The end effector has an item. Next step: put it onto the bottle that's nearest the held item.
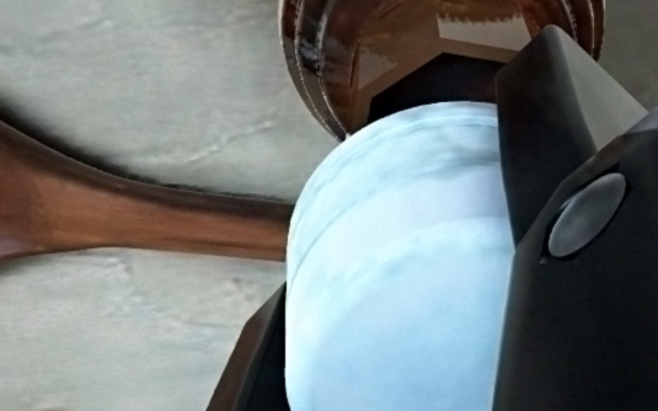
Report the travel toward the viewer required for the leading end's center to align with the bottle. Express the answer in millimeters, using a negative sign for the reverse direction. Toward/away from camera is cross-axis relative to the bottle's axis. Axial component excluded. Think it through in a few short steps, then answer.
Leading end at [453, 243], bottle at [464, 151]
Gap along the axis ≈ 11.0 mm
Pushed straight on, it lands at [446, 184]
Its miss has a component of 30.4 px away from the viewer
Scale that way ≈ 8.79 px/mm
Offset = 30.4 / 8.79 = 3.5 mm
=> +3.5

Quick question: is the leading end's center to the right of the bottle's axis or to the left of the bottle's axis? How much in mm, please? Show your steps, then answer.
Leading end at [453, 243], bottle at [464, 151]
Gap along the axis ≈ 11.0 mm
Pushed straight on, it lands at [446, 184]
Its miss has a component of 21.9 px to the left
Scale that way ≈ 9.99 px/mm
Offset = 21.9 / 9.99 = 2.2 mm
=> left, 2.2 mm

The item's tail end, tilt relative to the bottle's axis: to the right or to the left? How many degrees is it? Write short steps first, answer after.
Leading end at [453, 243]
20 mm back along its center line: [481, 392]
If it were straight, that would be at [471, 390]
The difference has a component of 10.2 px to the right
At about 13.62 px/mm, that's 10.2 / 13.62 = 0.7 mm
Its tail end leans asin(0.7 / 20) = 2° that way, so its leading end points to the left
=> right, 2 deg

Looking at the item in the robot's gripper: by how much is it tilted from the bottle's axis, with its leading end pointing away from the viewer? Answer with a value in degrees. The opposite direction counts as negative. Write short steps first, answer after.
If it were straight, the item would be seen about 33° from end-on
It's seen about 34° from end-on
Its tail end leans 34 - 33 = 1° away from the viewer, so its leading end points toward the viewer
=> -1
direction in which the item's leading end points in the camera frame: [-0.12, -0.46, 0.88]
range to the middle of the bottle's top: 9.9 cm
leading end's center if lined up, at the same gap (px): [473, 207]
